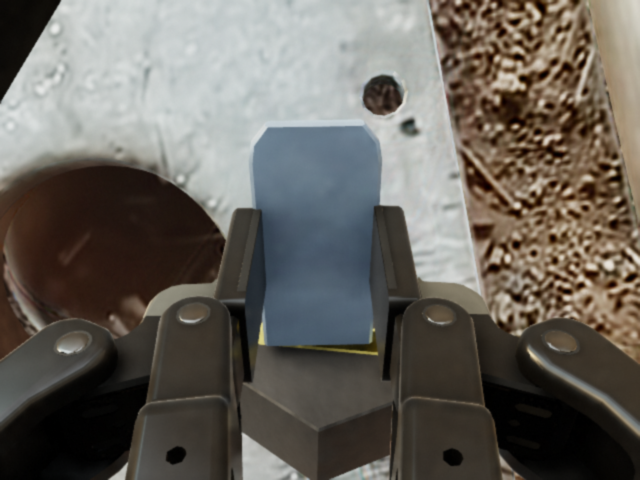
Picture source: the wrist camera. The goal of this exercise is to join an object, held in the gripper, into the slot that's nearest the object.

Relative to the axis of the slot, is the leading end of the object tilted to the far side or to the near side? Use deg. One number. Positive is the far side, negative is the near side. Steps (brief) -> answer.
If it were straight, the object would be seen about 45° from end-on
It's seen about 47° from end-on
Its tail end leans 47 - 45 = 2° to the far side, so its leading end points to the near side
=> -2

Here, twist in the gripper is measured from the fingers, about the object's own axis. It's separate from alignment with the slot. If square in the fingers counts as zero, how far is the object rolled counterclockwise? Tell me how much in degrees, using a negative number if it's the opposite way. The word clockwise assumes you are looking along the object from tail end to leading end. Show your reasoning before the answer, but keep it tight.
Across its leading end, its midline runs from x=264, y=341 to x=371, y=339
Square in the fingers, that would run from x=264, y=340 to x=371, y=339
So it's rolled about 1° counterclockwise
=> 1

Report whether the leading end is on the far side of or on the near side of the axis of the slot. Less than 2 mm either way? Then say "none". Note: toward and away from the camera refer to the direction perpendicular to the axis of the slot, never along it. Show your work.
Leading end at x=318, y=340, slot at x=330, y=337
Gap along the axis ≈ 3.4 mm
Pushed straight in, it lands at x=318, y=348
Its miss has a component of 11.4 px to the near side
Scale that way ≈ 2.53 px/mm
Offset = 11.4 / 2.53 = 4.5 mm
=> near side

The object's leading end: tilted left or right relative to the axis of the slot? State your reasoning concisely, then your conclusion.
Leading end at x=318, y=340
50 mm back along its center line: x=315, y=178
If it were straight, that would be at x=321, y=182
The difference has a component of 6.1 px left
At about 4.37 px/mm, that's 6.1 / 4.37 = 1.4 mm
Its tail end leans asin(1.4 / 50) = 2° that way, so its leading end points right
=> right

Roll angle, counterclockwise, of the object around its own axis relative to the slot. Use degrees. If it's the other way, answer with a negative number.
7

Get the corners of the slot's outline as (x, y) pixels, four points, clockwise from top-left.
x=274, y=322, x=389, y=332, x=389, y=353, x=269, y=342

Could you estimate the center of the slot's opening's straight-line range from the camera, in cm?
16.0 cm

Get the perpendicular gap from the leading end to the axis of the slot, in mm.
5.7 mm
